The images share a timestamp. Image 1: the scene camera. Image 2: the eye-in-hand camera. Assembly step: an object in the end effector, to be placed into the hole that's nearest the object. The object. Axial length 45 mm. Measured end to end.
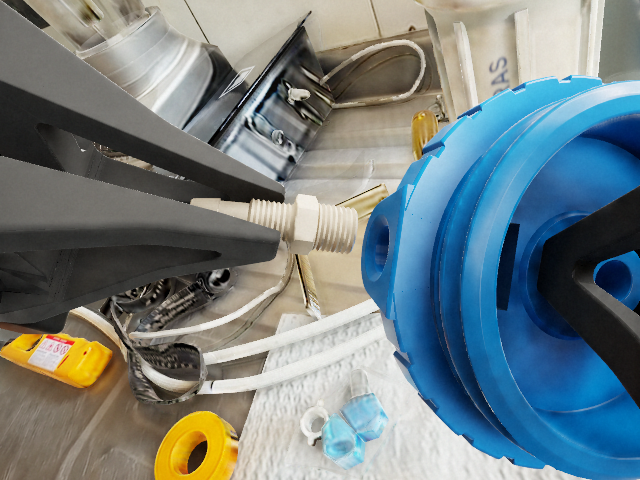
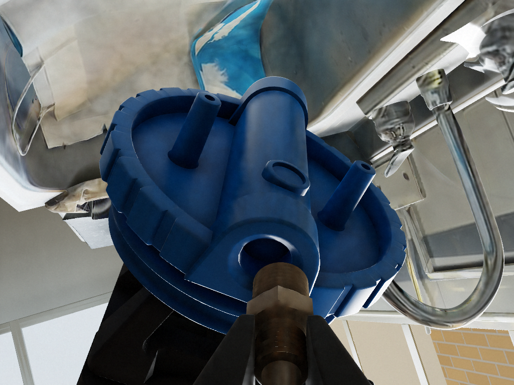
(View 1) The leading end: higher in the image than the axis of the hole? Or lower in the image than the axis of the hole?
Higher
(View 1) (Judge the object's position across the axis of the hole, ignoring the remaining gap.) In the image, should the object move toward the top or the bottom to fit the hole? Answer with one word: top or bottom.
bottom
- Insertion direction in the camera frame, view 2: [0.05, -0.51, 0.86]
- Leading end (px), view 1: [351, 231]
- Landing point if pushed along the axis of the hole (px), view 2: [280, 264]
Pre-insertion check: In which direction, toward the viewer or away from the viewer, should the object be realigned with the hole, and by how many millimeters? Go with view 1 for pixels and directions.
Toward the viewer, 2 mm
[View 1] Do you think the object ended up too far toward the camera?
No
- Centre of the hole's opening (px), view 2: [264, 264]
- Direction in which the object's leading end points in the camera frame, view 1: [0.98, 0.13, 0.15]
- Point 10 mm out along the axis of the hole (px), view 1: [342, 243]
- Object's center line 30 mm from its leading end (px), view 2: [281, 378]
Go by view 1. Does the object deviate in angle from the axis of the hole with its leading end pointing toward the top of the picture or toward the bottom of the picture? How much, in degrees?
Up, 0.4°
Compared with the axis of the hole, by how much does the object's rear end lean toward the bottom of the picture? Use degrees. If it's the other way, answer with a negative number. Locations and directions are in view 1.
0.4
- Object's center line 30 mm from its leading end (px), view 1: [245, 217]
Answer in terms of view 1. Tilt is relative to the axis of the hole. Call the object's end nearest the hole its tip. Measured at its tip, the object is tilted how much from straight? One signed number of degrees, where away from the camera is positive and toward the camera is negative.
-2.7°
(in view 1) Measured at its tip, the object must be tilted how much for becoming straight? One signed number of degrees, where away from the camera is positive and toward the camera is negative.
+2.7°
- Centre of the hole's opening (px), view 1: [376, 247]
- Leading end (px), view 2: [280, 283]
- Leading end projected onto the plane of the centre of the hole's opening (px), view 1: [376, 234]
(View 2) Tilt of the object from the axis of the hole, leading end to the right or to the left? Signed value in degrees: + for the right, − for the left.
-0.7
